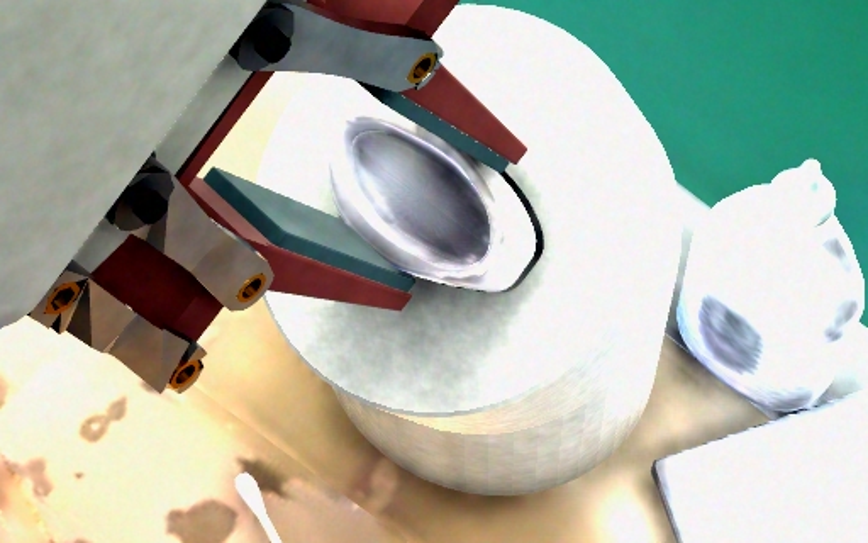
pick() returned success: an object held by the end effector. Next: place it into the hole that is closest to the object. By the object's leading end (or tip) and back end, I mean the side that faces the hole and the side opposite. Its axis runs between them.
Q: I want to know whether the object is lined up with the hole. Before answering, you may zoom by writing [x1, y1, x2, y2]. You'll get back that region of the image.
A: [280, 10, 640, 370]
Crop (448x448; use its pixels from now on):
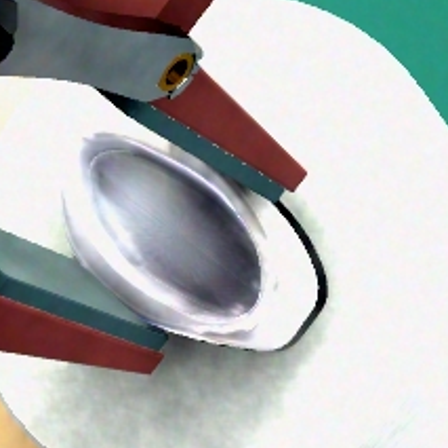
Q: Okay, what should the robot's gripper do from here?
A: Tilt the object's back end 4.6° right and 2.1° up in the image, pivoting on its leading end. Move the object 1.2 mm left and 1.7 mm up in the image. Then slide it straight in.
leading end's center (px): (198, 244)
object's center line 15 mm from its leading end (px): (162, 225)
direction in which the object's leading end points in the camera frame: [0.39, 0.16, 0.90]
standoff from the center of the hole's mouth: 5.7 mm
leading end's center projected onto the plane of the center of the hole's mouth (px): (209, 252)
